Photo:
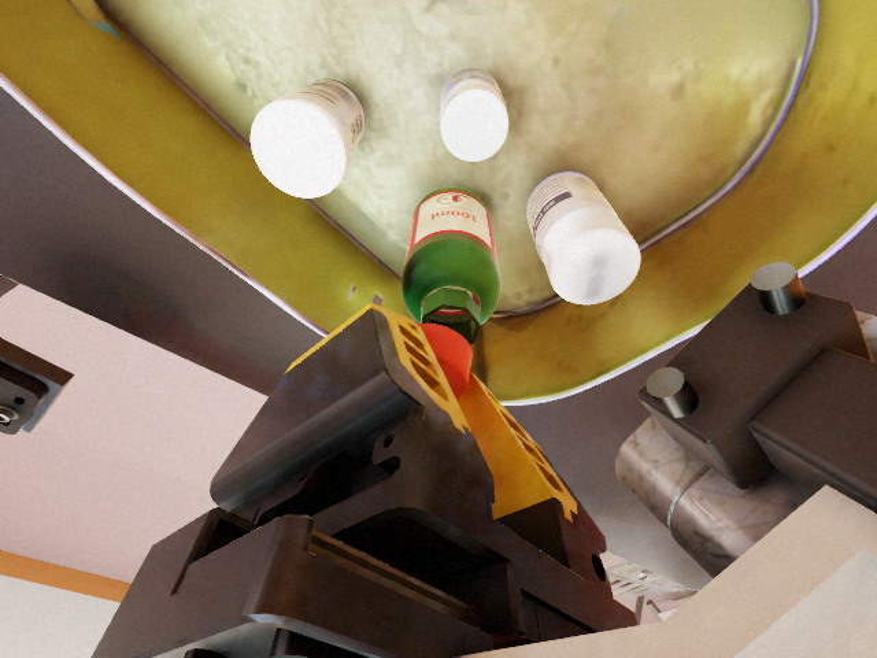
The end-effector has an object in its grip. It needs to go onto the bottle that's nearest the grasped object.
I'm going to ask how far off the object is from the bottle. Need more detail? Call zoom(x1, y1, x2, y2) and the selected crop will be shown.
zoom(360, 280, 500, 420)
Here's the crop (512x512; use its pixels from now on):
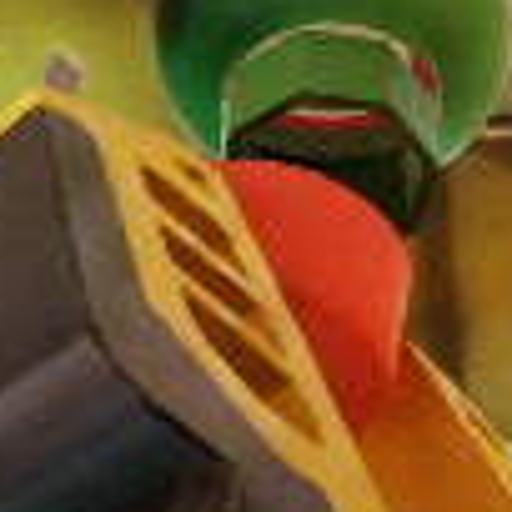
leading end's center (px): (271, 256)
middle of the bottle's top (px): (325, 182)
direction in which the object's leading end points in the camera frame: [0.19, -0.71, 0.68]
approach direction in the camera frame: [0.03, -0.63, 0.78]
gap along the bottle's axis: 4.8 mm
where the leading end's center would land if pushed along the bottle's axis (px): (272, 224)
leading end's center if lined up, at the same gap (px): (324, 213)
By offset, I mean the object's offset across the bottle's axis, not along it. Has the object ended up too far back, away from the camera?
Yes
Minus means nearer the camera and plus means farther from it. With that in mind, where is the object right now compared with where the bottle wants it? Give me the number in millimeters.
+5.6 mm
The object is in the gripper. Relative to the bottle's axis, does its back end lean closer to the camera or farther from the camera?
farther
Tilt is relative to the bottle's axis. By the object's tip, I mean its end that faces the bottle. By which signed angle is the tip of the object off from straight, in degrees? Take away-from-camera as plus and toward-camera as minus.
-8°
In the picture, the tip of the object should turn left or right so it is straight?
left
